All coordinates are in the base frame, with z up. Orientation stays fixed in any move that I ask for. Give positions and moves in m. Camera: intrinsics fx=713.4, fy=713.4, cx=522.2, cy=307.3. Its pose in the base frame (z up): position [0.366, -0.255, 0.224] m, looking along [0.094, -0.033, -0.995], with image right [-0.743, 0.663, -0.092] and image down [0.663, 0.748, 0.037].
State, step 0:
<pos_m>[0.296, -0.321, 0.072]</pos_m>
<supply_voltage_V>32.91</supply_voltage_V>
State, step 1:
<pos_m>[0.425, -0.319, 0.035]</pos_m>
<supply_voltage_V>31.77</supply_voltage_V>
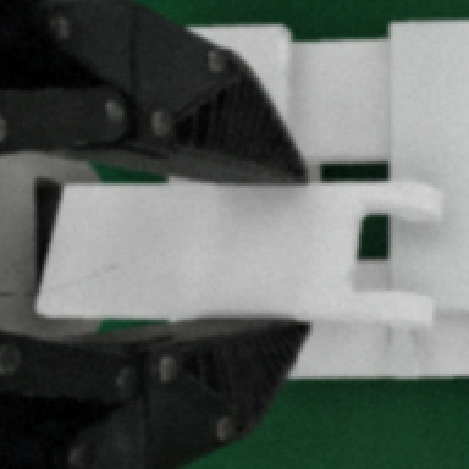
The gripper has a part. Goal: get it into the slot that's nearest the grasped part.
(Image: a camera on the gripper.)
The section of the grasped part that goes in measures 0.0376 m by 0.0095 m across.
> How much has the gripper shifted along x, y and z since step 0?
[0.129, 0.002, -0.037]
